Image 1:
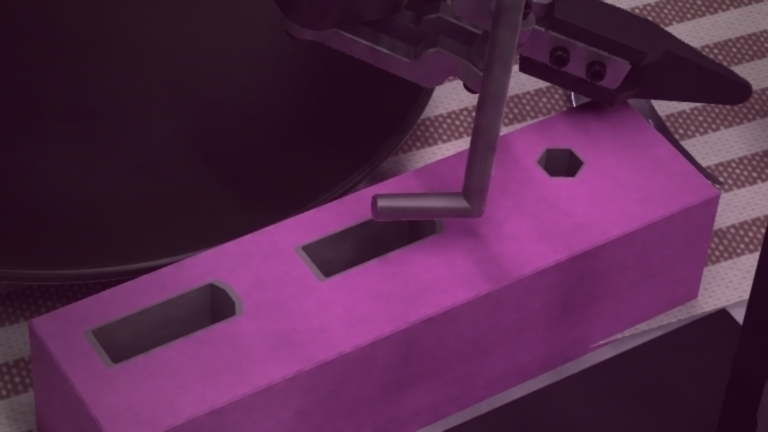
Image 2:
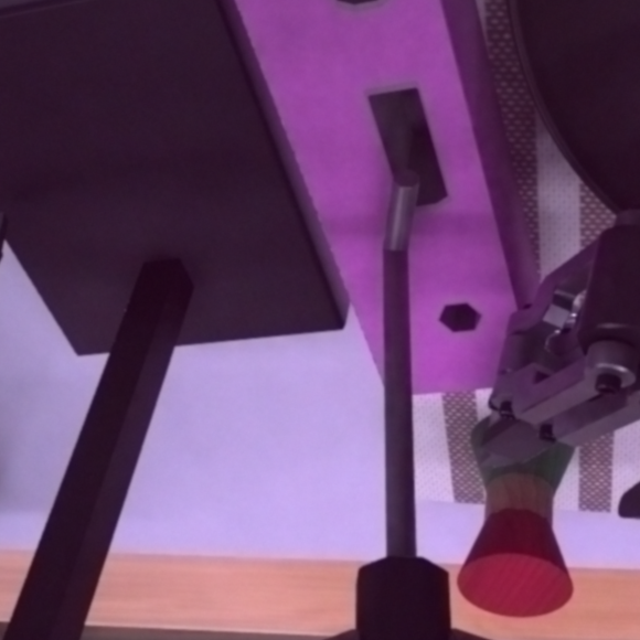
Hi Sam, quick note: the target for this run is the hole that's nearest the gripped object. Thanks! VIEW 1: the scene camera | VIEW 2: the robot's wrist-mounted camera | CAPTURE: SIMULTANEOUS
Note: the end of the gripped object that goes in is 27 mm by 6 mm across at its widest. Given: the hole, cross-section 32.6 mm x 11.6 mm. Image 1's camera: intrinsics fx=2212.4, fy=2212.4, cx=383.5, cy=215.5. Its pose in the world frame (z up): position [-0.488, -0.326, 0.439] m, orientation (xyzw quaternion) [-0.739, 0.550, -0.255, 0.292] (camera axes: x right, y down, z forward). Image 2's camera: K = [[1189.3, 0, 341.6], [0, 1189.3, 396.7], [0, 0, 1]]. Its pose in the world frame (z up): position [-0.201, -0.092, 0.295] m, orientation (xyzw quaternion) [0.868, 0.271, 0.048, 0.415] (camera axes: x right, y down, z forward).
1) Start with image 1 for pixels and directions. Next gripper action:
Tilt the gripped object's tail end 3° to the left and 9° toward the viewer, pivoting on its leading end. Twist it 21° anticlockwise, as seen from its tail end. Move the gripped object 12.6 mm to the left and 3.1 mm toward the viewer. Then push it straight in.
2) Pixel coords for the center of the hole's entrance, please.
(372, 238)
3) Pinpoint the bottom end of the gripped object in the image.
(428, 216)
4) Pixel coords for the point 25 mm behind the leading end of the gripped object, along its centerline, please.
(443, 128)
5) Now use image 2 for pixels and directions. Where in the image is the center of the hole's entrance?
(409, 150)
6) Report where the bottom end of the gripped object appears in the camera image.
(399, 209)
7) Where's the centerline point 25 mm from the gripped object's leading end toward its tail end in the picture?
(401, 291)
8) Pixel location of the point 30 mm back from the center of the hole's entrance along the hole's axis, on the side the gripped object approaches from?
(395, 235)
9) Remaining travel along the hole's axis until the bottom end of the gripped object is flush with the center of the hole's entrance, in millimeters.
5.9 mm
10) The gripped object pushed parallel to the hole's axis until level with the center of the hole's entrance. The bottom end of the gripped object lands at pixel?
(402, 194)
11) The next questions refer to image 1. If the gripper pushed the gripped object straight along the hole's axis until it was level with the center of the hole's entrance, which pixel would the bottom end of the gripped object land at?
(426, 234)
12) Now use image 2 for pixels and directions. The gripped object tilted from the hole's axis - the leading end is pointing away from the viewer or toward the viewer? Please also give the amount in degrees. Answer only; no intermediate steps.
Toward, 6°
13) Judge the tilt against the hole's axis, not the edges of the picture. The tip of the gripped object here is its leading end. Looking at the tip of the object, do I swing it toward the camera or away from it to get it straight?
Away
